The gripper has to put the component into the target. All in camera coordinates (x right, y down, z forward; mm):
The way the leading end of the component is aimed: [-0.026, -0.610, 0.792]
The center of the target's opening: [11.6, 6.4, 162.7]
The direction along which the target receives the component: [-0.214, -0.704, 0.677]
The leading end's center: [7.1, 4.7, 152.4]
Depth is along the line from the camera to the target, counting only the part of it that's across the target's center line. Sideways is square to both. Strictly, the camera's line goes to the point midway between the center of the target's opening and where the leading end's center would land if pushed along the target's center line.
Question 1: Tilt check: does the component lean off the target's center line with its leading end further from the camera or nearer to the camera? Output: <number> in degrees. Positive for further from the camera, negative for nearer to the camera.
11.1

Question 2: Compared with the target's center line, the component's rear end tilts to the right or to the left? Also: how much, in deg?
8.1° left

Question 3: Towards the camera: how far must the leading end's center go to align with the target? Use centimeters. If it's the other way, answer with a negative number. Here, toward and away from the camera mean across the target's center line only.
-0.98

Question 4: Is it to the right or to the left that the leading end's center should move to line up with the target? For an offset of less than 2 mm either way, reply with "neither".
right
